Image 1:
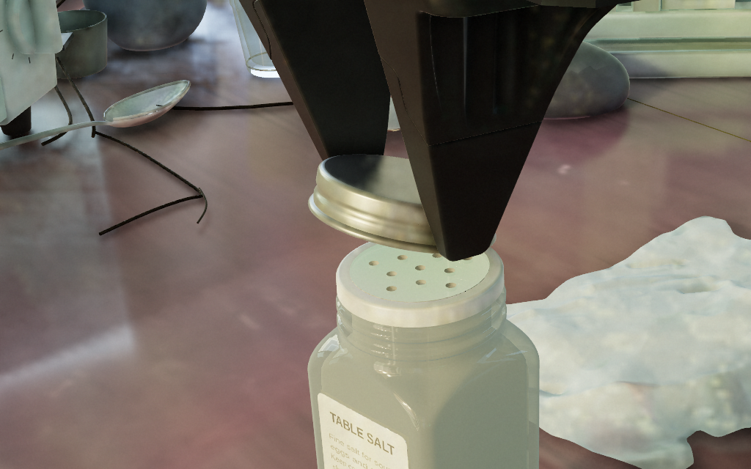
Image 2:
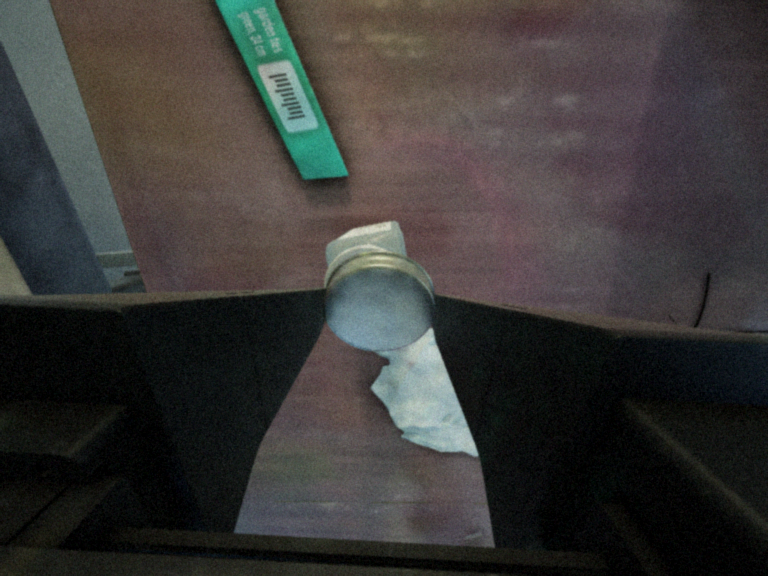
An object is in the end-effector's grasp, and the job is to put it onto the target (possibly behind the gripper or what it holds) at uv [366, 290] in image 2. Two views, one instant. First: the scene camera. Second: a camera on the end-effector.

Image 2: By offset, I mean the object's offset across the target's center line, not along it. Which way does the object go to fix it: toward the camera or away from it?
Away from the camera, 1.4 mm.
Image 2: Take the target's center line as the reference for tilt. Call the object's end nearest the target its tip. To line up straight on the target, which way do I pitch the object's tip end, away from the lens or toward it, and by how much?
Away from the lens, 16°
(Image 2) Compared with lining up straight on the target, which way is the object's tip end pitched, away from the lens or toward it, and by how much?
Toward the lens, 16°
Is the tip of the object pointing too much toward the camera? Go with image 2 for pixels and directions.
Yes
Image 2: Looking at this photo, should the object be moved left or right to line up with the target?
It should be moved left.
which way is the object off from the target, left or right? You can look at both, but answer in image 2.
right
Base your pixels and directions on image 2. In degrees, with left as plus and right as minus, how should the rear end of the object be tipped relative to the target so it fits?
+3°
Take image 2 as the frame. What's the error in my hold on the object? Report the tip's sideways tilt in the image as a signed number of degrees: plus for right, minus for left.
-3°
